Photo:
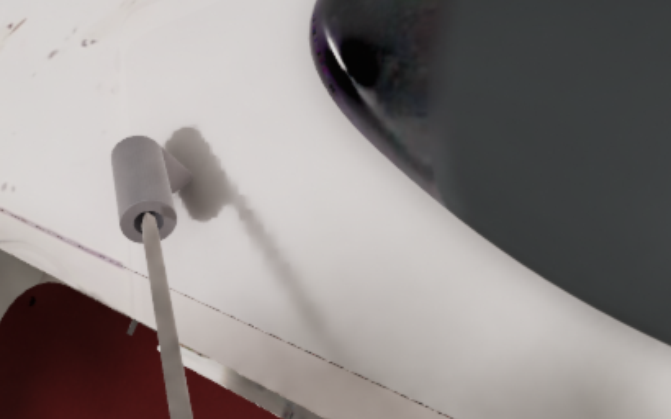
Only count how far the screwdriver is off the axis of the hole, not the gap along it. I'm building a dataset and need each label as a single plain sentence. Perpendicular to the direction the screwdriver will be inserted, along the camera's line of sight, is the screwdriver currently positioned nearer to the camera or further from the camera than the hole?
It is positioned nearer to the camera.

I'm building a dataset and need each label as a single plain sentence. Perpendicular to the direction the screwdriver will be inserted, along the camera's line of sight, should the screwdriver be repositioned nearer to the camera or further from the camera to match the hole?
It should be repositioned further from the camera.

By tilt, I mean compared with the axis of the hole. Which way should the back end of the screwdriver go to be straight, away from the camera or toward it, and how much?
Away from the camera, 2.4 degrees.
